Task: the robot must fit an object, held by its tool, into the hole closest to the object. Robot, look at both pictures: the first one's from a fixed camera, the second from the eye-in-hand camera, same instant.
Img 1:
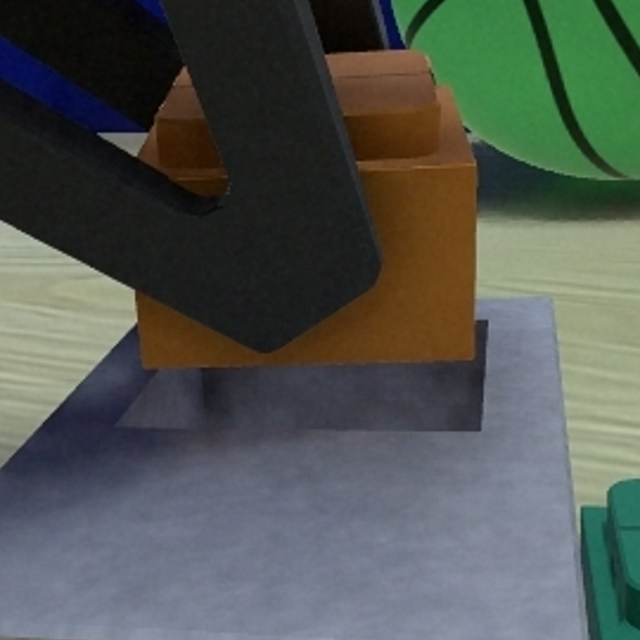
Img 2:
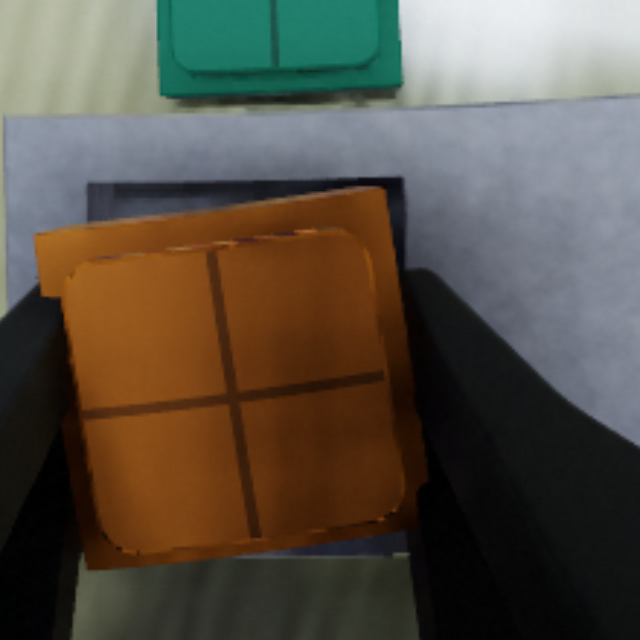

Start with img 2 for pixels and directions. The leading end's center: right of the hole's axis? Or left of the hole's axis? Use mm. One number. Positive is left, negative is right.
0
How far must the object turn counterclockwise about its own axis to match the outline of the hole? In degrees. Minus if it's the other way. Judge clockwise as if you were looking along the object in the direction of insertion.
-7
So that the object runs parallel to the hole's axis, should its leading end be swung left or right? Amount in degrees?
Right, 6°
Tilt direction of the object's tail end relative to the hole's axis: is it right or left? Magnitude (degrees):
Right, 6°
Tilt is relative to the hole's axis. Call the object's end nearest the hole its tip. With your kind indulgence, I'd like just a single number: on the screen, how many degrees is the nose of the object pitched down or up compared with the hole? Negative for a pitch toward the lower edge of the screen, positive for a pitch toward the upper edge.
-2°
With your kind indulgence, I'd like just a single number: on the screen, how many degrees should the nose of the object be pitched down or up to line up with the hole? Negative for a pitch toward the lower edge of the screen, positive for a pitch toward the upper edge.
+2°
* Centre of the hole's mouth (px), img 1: (317, 368)
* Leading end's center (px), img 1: (309, 302)
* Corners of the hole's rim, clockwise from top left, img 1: (196, 322), (488, 319), (481, 432), (113, 427)
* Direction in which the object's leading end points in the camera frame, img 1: [0.08, 0.91, 0.41]
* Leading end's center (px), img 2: (236, 355)
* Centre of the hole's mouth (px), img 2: (247, 339)
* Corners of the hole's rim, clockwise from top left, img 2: (85, 182), (404, 175), (413, 489), (96, 488)
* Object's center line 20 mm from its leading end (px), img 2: (234, 389)
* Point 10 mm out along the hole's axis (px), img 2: (237, 355)
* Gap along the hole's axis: 7 mm
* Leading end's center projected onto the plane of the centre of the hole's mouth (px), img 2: (244, 344)
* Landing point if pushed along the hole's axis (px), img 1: (313, 367)
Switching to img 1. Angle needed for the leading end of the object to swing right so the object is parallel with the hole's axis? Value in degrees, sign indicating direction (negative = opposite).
0
